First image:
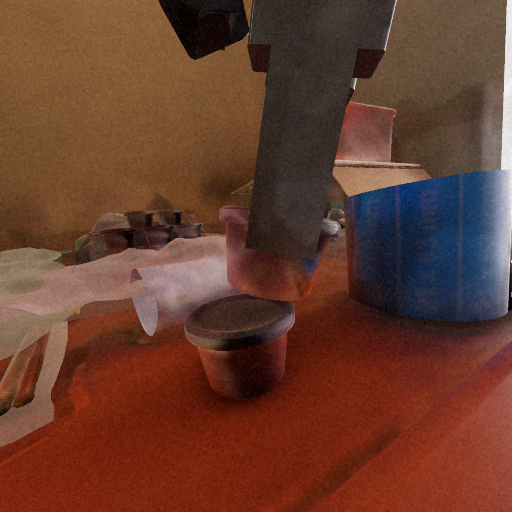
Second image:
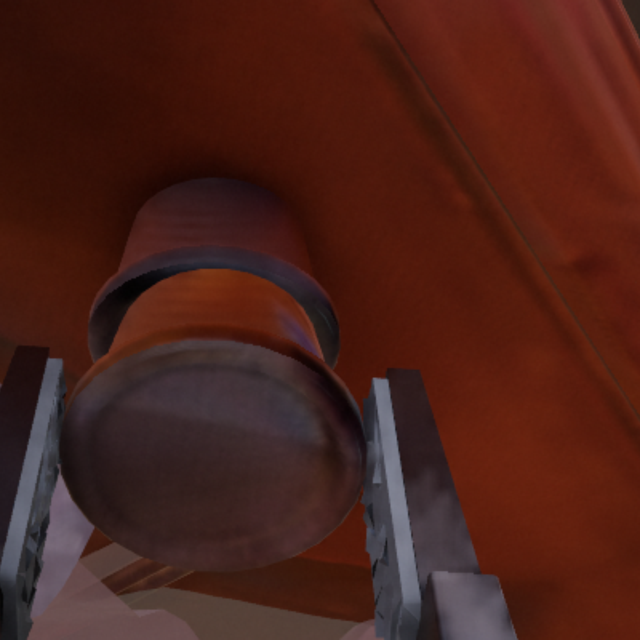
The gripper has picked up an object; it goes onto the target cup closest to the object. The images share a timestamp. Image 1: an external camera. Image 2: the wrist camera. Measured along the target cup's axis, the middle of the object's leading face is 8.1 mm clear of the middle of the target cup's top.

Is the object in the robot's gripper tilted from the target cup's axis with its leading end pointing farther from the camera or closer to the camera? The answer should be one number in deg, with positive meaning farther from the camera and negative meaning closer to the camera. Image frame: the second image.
+14
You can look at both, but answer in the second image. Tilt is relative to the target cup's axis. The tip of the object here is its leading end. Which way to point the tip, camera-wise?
Toward the camera.
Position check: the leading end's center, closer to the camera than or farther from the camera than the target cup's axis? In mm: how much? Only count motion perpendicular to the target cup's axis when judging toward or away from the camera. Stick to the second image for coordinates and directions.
11.6 mm closer
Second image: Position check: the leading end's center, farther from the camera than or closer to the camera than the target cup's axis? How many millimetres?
11.6 mm closer
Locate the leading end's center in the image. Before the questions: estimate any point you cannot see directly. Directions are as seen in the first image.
[267, 286]
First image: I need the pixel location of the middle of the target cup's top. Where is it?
[239, 308]
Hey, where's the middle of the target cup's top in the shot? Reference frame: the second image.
[213, 351]
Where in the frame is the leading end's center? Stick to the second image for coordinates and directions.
[217, 347]
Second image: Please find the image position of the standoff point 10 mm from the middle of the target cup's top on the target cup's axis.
[211, 402]
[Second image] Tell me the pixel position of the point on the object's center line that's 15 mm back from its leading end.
[214, 413]
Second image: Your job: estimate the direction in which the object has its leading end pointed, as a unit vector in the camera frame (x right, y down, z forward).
[0.05, -0.50, 0.86]
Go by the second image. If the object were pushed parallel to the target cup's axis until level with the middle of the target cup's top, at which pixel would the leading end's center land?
[218, 305]
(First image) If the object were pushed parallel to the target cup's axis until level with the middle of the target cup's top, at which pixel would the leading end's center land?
[269, 307]
